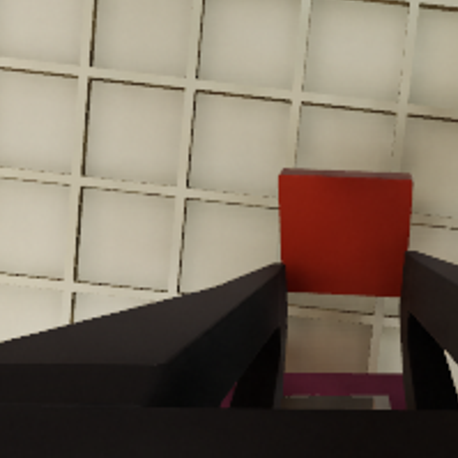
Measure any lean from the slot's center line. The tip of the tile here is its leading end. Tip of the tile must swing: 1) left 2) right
1
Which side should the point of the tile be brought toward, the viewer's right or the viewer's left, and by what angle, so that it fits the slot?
The viewer's left, 3°
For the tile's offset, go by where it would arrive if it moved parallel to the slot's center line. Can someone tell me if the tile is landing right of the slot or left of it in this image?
It's landing right of it.
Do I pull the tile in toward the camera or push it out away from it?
Pull it in toward the camera, 11 mm.
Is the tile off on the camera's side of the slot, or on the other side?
the other side
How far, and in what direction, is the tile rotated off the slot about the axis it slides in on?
9 degrees clockwise
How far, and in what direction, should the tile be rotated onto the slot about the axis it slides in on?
9 degrees counterclockwise
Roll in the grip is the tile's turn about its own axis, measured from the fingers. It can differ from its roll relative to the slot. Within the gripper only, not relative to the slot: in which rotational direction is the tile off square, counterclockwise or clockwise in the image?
Clockwise
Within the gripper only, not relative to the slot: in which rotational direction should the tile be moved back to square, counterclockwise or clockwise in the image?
Counterclockwise
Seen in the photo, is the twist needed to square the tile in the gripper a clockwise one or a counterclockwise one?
It's a counterclockwise twist.
